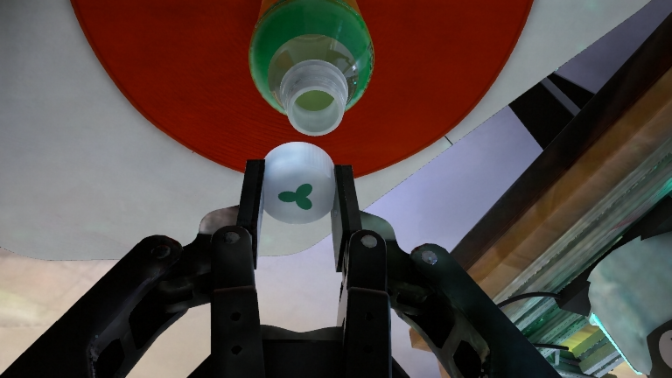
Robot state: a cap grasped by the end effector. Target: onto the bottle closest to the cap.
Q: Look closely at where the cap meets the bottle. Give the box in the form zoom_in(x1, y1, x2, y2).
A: zoom_in(170, 50, 370, 250)
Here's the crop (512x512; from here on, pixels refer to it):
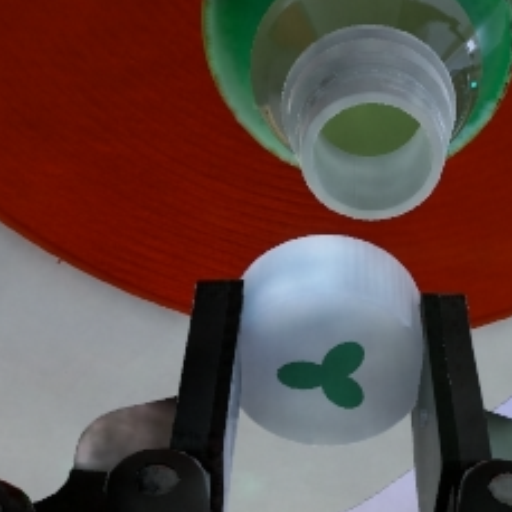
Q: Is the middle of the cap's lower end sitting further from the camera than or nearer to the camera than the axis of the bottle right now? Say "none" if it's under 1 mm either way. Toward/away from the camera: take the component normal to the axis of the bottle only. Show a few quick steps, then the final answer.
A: Leading end at [327, 312], bottle at [372, 158]
Gap along the axis ≈ 28.7 mm
Pushed straight on, it lands at [327, 218]
Its miss has a component of 59.1 px further from the camera
Scale that way ≈ 4.94 px/mm
Offset = 59.1 / 4.94 = 12.0 mm
Answer: further
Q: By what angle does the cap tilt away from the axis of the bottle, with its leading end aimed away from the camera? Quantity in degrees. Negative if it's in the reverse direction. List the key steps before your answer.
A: If it were straight, the cap would be seen about 36° from end-on
It's seen about 36° from end-on
Its tail end leans 36 - 36 = 0°
Answer: 0
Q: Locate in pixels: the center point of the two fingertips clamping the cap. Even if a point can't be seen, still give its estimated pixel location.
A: [326, 336]
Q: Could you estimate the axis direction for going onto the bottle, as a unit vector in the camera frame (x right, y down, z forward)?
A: [-0.07, -0.62, 0.78]
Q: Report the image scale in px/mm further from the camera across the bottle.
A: 5.1
